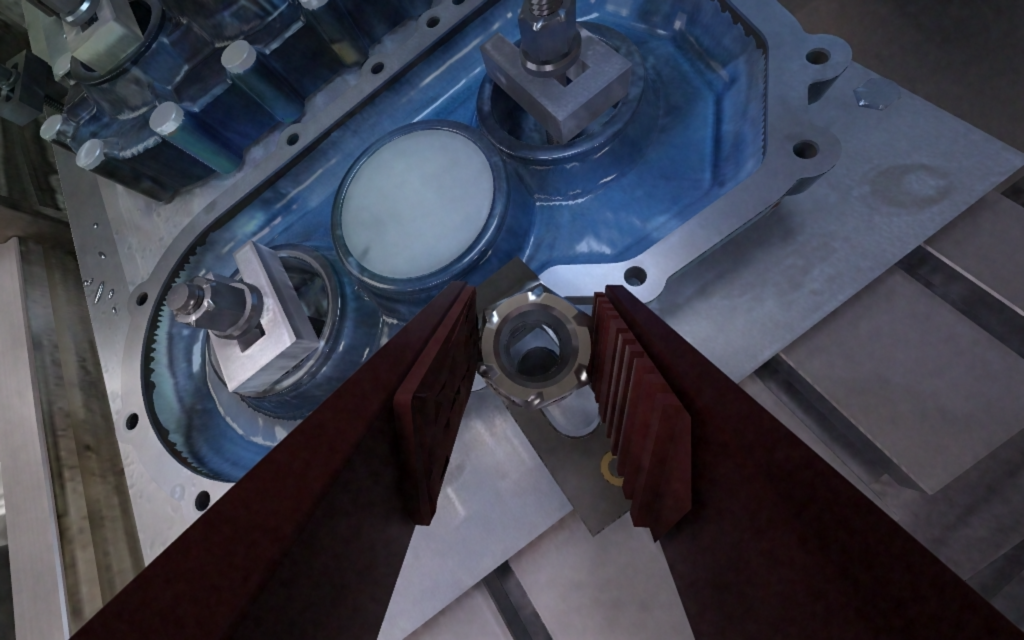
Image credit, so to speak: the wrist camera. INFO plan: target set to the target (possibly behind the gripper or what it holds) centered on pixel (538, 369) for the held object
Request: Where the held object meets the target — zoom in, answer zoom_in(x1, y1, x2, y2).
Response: zoom_in(450, 250, 610, 410)
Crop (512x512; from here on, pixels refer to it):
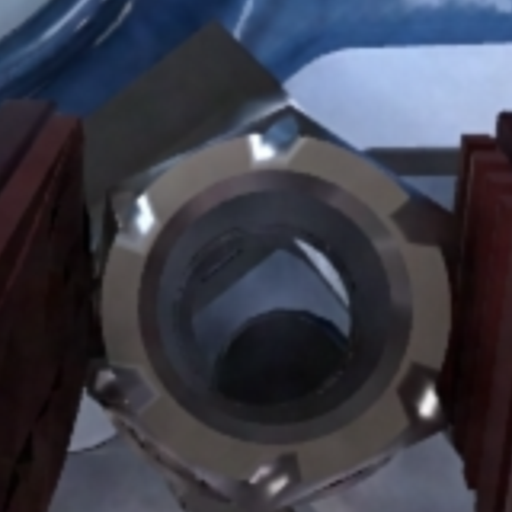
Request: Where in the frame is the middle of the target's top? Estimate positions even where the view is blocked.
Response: (282, 382)
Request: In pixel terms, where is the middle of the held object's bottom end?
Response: (263, 317)
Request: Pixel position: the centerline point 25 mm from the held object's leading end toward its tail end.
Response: (274, 305)
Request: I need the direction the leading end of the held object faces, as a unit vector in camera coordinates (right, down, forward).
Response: [0.04, 0.13, 0.99]
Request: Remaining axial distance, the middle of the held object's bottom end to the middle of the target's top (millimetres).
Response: Can't tell exactly when looking along the axis: probably 0 to 10 mm. A look from the side would settle it.
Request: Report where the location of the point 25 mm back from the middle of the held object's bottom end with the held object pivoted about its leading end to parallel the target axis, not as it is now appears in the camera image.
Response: (206, 264)
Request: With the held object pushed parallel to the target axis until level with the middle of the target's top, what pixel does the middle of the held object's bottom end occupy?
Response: (274, 327)
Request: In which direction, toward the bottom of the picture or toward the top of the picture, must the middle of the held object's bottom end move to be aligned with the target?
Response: down
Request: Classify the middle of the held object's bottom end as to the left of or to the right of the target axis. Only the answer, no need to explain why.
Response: left
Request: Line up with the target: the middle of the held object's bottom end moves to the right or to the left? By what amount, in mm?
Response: right, 1 mm
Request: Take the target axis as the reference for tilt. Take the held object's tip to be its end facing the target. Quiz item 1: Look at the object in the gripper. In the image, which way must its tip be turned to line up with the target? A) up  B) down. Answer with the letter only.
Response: B
